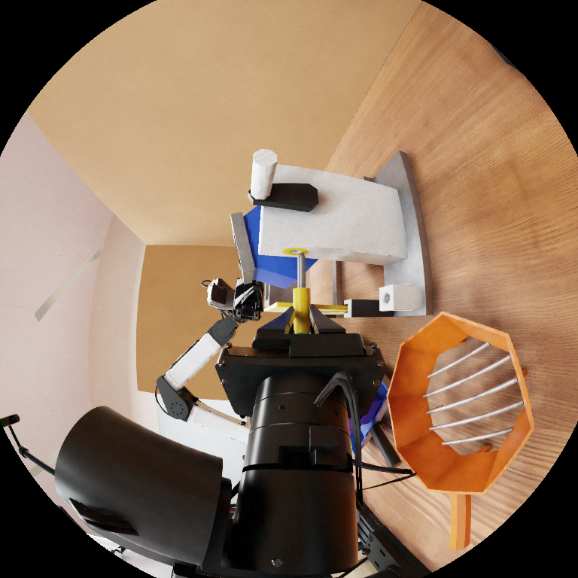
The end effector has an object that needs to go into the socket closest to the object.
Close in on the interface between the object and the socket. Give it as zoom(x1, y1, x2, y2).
zoom(250, 220, 350, 320)
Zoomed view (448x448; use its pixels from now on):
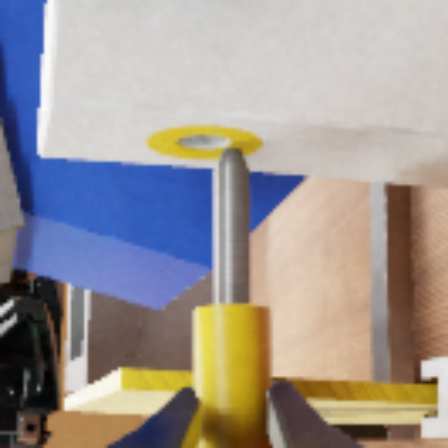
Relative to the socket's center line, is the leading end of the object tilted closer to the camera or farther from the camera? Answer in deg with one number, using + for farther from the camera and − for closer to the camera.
1
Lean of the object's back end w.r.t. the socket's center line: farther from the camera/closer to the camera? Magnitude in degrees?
1° closer
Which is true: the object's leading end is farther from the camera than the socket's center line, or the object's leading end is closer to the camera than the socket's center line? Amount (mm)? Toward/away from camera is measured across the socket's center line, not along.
Unclear from this view: probably between 2 mm closer and 9 mm farther. A closer look or another angle would help.
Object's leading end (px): [231, 149]
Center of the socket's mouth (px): [204, 143]
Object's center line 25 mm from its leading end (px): [232, 258]
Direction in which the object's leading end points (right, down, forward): [0.01, -0.99, 0.15]
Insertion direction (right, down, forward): [0.02, -0.99, 0.14]
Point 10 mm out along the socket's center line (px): [203, 186]
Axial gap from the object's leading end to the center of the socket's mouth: 1 mm
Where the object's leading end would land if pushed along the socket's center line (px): [231, 146]
